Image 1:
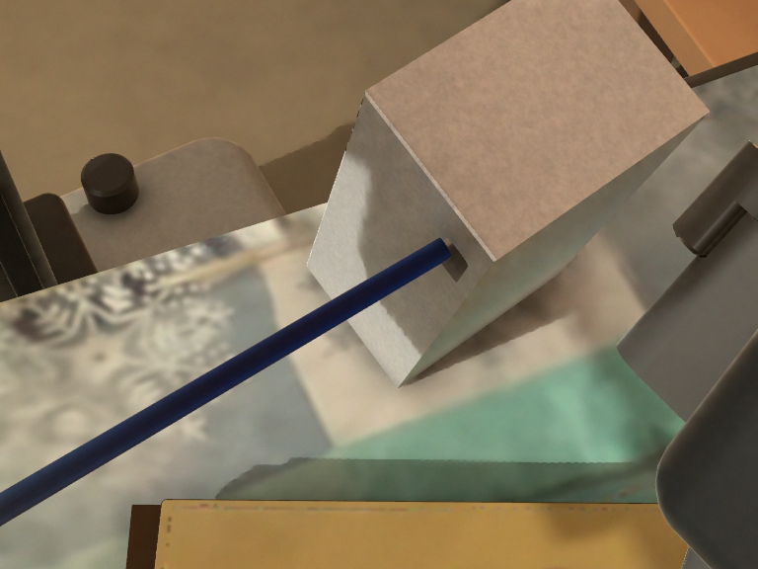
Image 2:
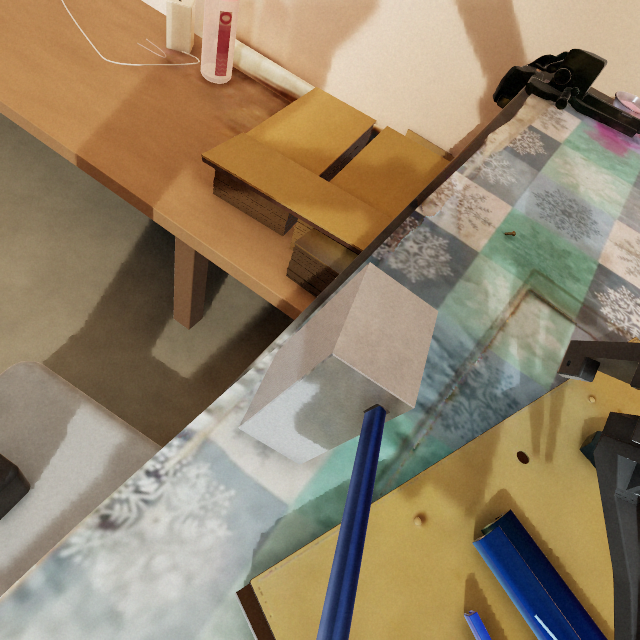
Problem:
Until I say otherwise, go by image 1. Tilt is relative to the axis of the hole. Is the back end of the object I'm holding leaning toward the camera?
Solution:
Yes.
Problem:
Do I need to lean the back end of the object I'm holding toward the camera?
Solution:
No.
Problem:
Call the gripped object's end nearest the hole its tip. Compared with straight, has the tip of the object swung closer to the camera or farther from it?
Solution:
farther
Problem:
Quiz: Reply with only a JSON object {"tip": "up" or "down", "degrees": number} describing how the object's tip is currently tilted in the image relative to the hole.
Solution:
{"tip": "down", "degrees": 3}
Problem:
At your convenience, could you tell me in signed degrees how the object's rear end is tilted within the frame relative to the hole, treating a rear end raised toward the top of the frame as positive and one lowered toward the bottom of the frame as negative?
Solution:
+3°
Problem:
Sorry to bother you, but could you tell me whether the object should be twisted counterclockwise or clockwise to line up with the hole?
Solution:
Counterclockwise
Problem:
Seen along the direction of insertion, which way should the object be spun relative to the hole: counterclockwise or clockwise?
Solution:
It should be spun counterclockwise.
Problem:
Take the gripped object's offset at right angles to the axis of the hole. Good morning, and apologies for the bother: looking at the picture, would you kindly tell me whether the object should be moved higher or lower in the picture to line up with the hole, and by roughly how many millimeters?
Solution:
Lower, by 2.9 mm
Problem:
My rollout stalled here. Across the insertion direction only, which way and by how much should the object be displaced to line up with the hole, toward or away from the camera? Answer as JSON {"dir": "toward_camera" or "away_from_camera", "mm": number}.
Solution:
{"dir": "away_from_camera", "mm": 3.5}
